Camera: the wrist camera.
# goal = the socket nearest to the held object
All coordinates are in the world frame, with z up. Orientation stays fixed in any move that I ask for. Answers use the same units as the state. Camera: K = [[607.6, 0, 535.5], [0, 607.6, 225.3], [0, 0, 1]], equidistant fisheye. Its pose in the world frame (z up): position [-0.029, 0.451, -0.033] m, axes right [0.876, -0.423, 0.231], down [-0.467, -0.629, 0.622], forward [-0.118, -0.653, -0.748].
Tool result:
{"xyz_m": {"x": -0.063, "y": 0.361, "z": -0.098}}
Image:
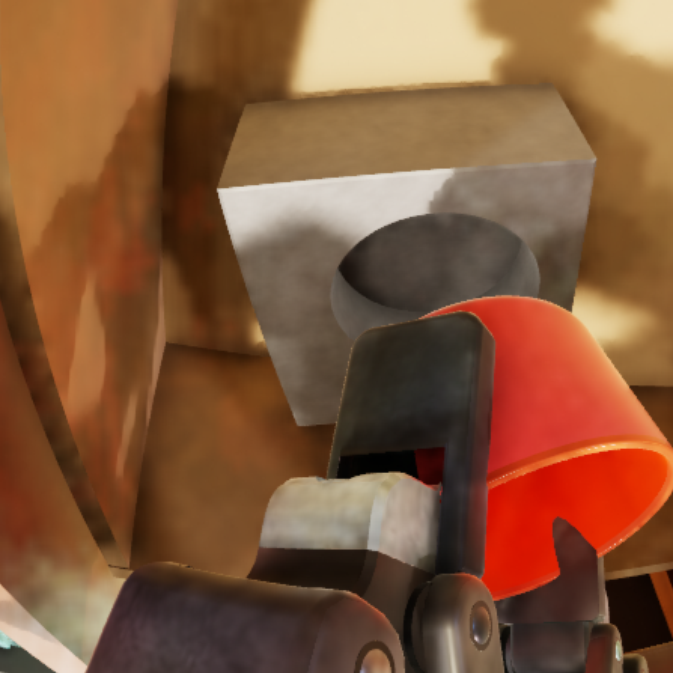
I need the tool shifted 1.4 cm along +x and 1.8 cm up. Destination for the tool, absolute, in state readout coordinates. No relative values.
{"x": -0.049, "y": 0.361, "z": -0.080}
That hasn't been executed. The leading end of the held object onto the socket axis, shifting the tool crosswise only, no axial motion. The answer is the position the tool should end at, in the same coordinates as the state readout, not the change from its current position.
{"x": -0.073, "y": 0.347, "z": -0.098}
